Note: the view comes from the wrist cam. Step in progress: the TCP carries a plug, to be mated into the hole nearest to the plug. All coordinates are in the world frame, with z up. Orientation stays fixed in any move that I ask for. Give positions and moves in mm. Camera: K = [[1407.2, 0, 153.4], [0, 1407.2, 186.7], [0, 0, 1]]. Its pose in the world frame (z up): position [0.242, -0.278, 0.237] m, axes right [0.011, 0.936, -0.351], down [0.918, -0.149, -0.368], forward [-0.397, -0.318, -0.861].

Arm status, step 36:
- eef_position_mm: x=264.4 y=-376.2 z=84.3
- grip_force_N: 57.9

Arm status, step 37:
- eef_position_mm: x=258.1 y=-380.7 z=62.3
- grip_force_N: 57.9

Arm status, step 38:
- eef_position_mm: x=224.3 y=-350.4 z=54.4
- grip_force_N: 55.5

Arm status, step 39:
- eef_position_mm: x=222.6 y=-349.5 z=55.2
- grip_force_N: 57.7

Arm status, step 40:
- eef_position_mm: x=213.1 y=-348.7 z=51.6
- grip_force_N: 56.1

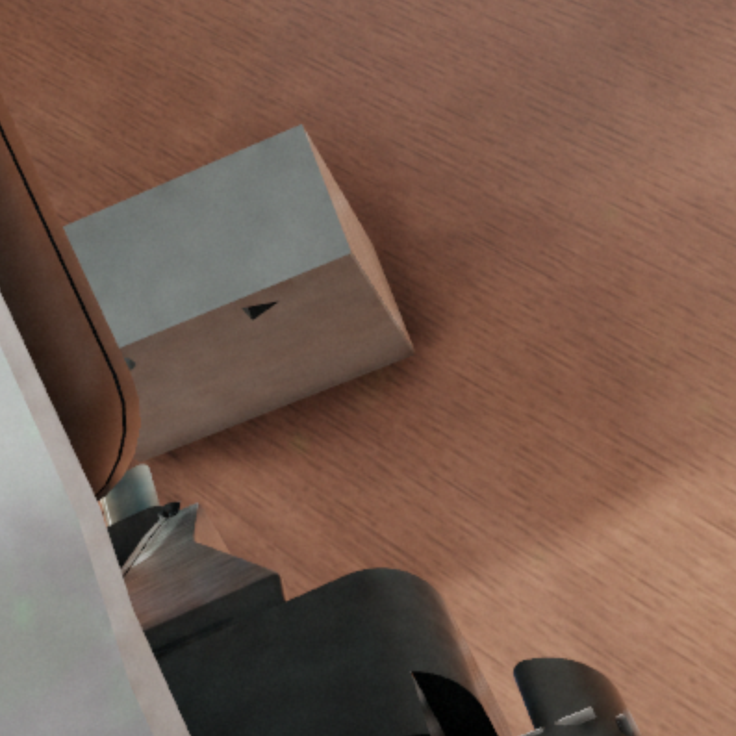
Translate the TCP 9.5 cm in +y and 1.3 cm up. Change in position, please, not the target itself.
x=0.0 y=95.0 z=13.0
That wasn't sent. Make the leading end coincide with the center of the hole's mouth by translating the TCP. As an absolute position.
x=198.0 y=-352.0 z=53.6
